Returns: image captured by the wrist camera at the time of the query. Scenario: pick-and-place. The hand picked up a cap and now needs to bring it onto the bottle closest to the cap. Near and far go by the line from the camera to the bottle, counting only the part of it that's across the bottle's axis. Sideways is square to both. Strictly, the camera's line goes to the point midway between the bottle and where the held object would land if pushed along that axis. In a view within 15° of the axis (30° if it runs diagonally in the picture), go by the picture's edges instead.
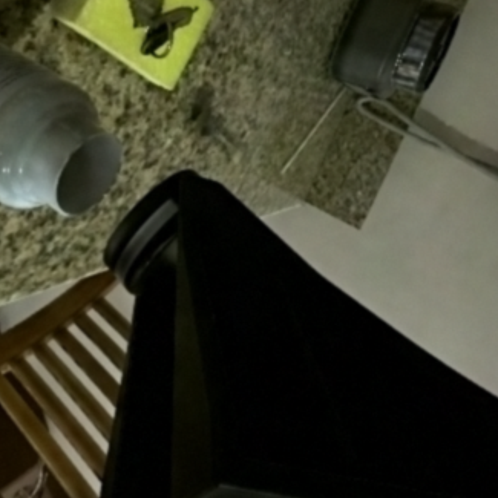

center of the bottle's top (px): [90, 174]
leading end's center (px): [151, 216]
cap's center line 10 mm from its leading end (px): [173, 239]
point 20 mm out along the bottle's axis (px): [134, 203]
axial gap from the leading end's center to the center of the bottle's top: 24.6 mm
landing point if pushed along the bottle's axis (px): [97, 181]

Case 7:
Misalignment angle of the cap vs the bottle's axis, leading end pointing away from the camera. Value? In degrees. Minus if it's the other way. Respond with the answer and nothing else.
-10

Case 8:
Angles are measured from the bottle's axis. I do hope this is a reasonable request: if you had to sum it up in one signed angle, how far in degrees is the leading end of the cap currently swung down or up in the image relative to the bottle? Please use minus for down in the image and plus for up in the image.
+11°

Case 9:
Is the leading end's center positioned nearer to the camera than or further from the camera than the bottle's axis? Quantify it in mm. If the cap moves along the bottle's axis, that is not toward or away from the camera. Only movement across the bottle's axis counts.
further, 5.5 mm

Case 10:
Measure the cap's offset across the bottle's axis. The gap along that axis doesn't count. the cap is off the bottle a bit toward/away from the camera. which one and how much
away, 5.5 mm

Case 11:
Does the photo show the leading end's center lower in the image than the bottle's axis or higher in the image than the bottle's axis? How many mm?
lower, 0.5 mm
